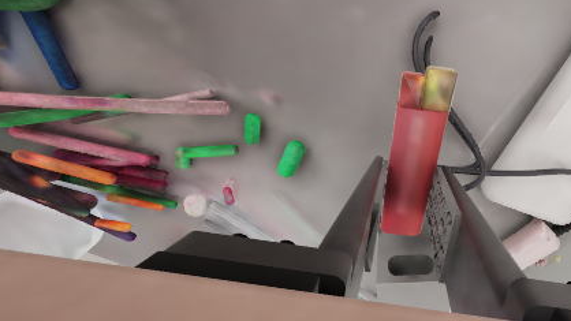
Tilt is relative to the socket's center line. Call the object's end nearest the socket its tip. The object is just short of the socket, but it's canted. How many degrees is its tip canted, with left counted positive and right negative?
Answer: +9°

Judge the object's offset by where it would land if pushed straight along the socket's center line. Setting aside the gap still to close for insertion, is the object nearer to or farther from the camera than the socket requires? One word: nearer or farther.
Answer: farther

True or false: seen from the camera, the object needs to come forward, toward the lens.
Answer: True

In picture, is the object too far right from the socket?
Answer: No

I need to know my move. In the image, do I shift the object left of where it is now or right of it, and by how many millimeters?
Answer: Right of it, 5.0 mm
